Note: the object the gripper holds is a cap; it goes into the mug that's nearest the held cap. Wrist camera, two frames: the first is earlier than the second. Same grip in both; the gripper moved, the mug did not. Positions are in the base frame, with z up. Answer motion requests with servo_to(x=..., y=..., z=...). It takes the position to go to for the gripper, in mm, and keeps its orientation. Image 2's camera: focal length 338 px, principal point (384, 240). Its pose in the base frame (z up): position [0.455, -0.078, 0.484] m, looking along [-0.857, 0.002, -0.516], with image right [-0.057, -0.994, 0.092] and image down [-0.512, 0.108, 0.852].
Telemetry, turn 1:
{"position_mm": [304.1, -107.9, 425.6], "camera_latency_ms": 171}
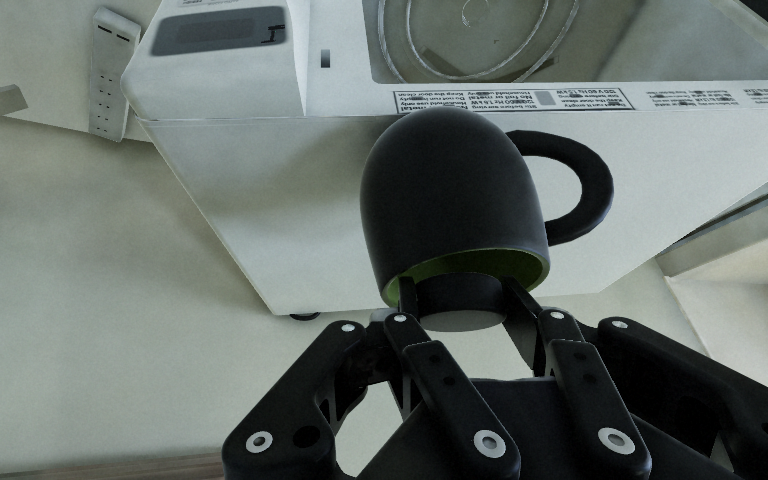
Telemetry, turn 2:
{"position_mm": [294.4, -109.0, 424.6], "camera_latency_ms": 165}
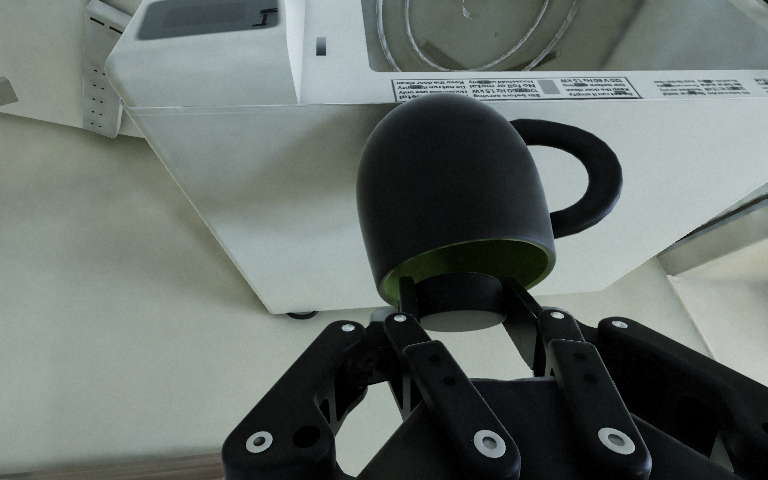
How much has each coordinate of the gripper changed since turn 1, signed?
[-9.7, -1.1, -1.0]
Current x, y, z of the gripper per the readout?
[294.4, -109.0, 424.6]
